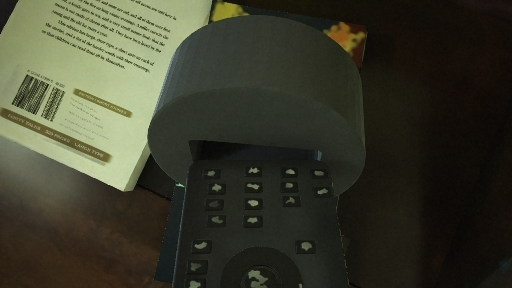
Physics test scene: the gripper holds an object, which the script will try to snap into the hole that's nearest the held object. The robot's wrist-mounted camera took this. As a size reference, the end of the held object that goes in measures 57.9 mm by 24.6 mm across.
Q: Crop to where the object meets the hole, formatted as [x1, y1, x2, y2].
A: [160, 38, 410, 288]
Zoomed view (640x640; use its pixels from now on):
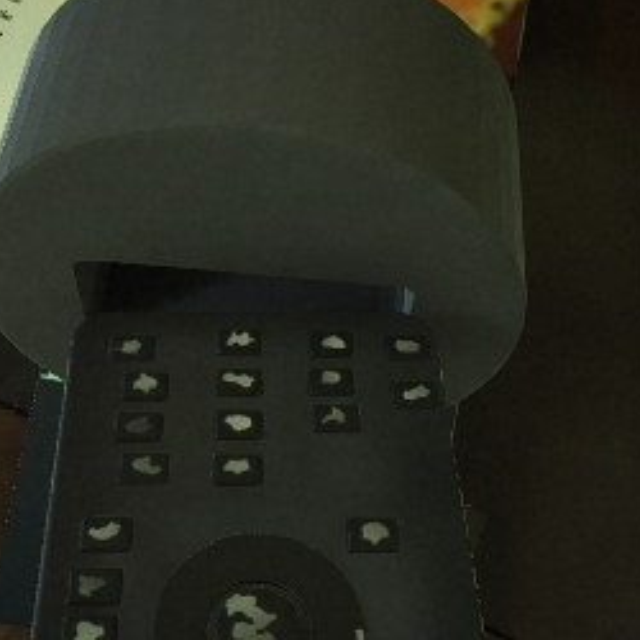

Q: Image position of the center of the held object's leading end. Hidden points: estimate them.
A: [252, 352]

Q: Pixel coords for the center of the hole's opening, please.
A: [241, 314]

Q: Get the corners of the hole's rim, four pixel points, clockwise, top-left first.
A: [70, 258], [415, 288], [398, 365], [89, 337]

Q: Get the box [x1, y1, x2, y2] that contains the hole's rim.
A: [70, 258, 415, 365]

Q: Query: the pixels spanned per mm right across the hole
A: 5.6

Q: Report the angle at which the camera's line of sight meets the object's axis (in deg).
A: 51.4°

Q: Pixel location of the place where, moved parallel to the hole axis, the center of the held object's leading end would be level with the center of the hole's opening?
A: [259, 299]

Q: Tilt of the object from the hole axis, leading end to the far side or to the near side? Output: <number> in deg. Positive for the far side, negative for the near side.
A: 7.9

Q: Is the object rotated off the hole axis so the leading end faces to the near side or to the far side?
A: far side

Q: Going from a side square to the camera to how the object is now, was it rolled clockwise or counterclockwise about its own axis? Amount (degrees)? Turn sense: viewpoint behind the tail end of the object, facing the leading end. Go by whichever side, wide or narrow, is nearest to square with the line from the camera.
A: clockwise, 1.3°

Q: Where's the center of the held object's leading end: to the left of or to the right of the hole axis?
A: right

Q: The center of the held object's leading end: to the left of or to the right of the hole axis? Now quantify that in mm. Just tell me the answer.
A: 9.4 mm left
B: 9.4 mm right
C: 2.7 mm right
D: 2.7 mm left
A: C

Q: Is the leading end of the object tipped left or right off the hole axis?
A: left

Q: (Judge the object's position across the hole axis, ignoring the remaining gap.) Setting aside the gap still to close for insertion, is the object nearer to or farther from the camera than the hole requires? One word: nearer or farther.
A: nearer

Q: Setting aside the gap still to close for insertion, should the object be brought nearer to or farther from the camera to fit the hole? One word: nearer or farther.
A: farther
